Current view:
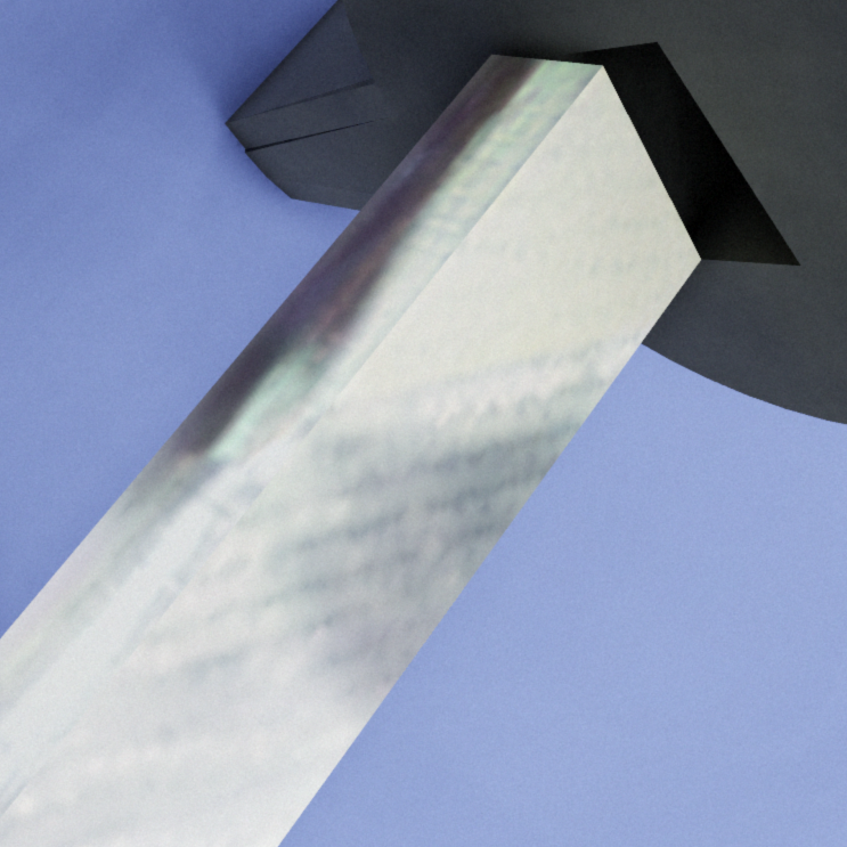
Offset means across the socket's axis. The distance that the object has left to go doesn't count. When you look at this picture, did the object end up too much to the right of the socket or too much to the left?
left
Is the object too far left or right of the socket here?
left
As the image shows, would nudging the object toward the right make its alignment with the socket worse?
No
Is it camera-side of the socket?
No.
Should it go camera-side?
Yes.
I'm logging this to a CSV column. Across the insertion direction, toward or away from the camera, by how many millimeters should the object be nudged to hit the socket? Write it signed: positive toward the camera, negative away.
5.6
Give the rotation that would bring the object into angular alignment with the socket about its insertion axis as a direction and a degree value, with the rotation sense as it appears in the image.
anticlockwise 11 deg
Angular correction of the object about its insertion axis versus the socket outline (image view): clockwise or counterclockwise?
counterclockwise
